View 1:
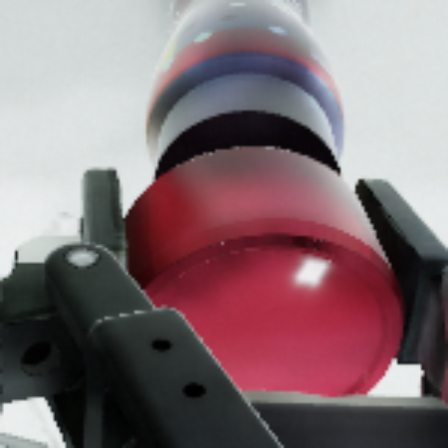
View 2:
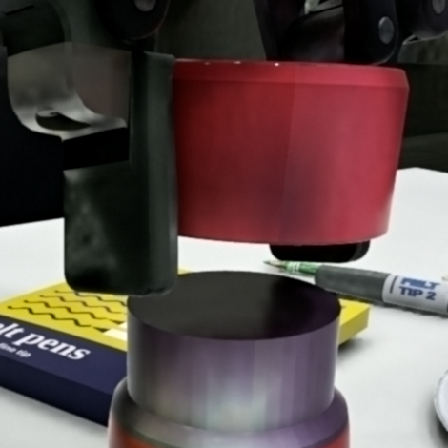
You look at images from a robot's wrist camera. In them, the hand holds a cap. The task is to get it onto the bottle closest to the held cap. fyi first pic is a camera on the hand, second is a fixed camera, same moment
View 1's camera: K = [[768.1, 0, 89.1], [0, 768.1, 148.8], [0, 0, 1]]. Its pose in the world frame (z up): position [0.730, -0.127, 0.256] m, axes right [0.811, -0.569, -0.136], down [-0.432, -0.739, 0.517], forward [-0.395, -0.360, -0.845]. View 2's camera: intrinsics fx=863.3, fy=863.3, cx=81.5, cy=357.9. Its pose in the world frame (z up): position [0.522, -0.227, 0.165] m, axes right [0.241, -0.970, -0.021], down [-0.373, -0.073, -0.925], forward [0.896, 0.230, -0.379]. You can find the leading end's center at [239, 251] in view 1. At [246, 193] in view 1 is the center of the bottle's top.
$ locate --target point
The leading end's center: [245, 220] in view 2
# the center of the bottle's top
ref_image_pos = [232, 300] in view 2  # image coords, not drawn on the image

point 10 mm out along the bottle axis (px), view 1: [247, 219]
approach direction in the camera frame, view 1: [0.14, -0.52, 0.85]
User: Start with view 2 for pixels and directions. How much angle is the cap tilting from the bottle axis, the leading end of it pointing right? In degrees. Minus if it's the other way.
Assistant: -2.2
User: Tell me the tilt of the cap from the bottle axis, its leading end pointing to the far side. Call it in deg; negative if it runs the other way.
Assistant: -5.2
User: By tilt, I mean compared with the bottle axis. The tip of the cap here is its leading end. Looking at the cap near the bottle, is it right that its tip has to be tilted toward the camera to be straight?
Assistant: No
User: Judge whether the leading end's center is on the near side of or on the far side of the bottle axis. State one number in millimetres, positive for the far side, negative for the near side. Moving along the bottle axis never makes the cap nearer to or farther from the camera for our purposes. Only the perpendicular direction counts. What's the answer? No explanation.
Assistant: -3.5
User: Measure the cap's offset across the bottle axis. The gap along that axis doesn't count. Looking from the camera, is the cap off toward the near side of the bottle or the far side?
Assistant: Near side
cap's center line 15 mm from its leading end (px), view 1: [249, 299]
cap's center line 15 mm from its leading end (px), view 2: [252, 137]
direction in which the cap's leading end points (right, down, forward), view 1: [0.04, -0.50, 0.87]
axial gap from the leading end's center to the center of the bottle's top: 16.7 mm
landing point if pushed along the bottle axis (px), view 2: [240, 306]
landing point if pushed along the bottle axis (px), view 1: [237, 205]
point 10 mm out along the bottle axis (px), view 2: [234, 251]
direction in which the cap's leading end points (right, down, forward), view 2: [-0.03, 0.95, 0.30]
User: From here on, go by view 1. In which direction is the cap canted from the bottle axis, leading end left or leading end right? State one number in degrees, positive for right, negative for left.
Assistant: -5.6
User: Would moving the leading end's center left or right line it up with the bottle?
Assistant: right
